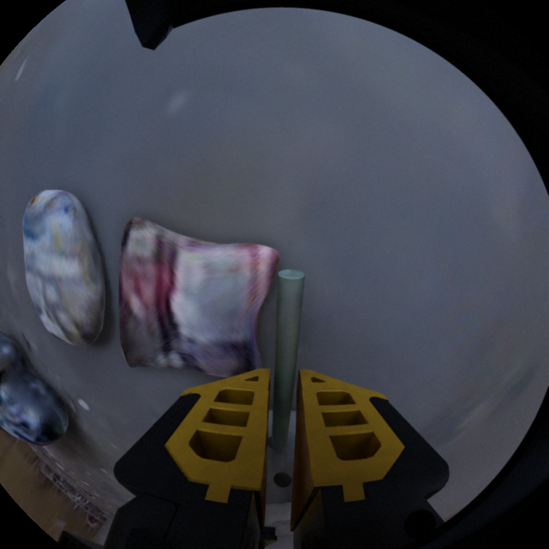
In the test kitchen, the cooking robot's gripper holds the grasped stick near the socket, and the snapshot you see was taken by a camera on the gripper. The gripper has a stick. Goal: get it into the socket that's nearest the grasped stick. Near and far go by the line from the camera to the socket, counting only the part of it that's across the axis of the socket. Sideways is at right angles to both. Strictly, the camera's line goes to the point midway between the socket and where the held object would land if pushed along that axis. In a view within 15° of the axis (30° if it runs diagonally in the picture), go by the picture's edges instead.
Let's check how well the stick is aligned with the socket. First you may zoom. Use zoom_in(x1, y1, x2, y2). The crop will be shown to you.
zoom_in(240, 400, 340, 500)
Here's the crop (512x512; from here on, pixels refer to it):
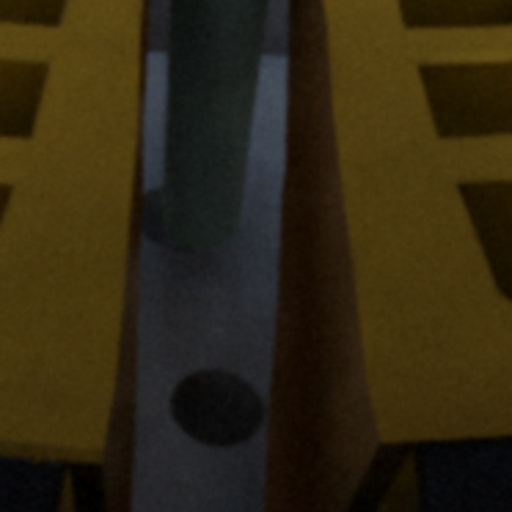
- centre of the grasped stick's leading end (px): (200, 218)
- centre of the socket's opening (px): (176, 218)
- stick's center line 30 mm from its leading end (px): (213, 64)
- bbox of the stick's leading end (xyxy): [161, 187, 238, 249]
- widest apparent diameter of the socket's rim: 85 px
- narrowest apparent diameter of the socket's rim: 63 px
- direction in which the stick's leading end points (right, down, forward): [-0.03, 0.93, 0.36]
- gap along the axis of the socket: 9.6 mm
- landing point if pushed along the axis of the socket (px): (176, 260)
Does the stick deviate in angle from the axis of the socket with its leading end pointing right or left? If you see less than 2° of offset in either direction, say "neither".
right
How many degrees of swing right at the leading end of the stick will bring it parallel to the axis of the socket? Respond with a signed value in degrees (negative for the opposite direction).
-10
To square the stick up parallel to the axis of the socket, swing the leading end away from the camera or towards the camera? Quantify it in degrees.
towards, 10°
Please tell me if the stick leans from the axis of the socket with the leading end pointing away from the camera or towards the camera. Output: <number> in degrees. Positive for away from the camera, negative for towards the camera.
+10
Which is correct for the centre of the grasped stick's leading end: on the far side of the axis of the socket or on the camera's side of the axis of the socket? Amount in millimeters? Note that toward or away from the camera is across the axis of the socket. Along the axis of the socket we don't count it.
camera's side, 5.6 mm
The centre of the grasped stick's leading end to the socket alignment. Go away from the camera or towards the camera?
away
